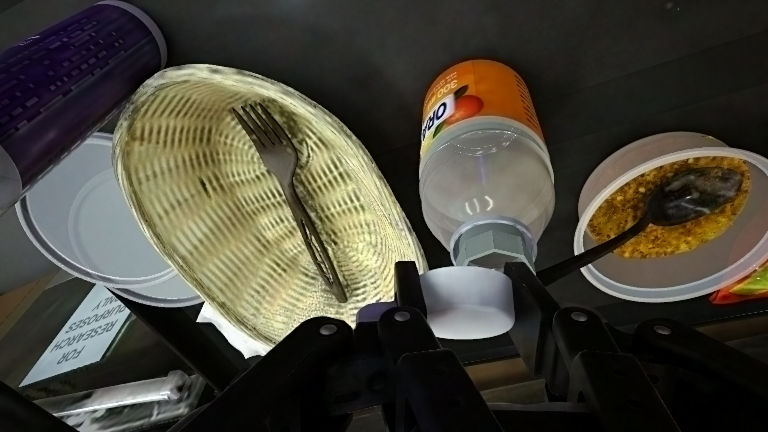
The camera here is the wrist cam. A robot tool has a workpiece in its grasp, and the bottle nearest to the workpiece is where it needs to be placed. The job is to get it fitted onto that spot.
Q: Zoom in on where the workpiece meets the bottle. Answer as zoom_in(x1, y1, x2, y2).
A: zoom_in(290, 130, 560, 400)
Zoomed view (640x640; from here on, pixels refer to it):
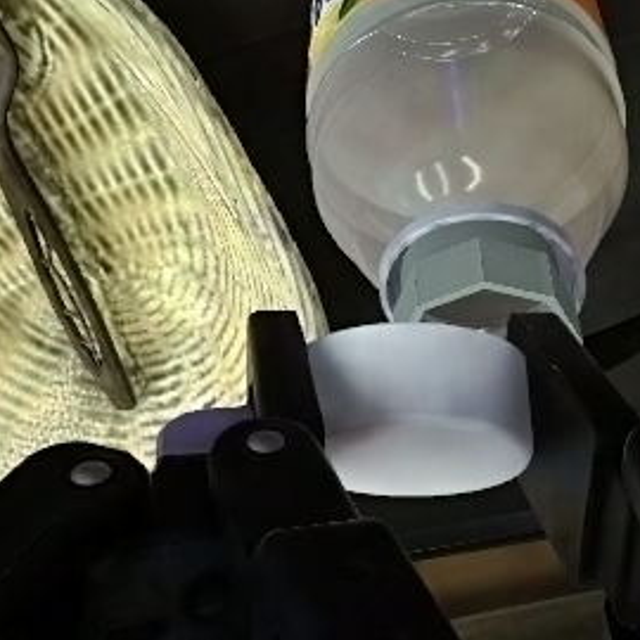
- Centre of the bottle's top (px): [488, 350]
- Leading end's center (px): [406, 369]
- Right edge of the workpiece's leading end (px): [528, 365]
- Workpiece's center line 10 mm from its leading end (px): [408, 436]
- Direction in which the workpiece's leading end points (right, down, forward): [0.05, -0.87, 0.50]
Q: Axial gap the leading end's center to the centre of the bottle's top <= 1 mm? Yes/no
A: No
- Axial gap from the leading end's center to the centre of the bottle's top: 12.9 mm
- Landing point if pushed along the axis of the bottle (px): [402, 307]
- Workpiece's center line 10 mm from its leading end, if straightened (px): [409, 423]
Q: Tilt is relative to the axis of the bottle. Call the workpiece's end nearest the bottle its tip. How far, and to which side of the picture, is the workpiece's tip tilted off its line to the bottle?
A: 3° to the right
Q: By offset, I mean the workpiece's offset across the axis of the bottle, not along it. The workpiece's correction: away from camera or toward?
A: Away from the camera.
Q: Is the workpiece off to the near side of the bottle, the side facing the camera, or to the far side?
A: near
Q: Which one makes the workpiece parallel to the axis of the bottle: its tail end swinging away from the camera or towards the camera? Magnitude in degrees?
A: Towards, 21°
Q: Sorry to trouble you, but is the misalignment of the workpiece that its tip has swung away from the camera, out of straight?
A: No
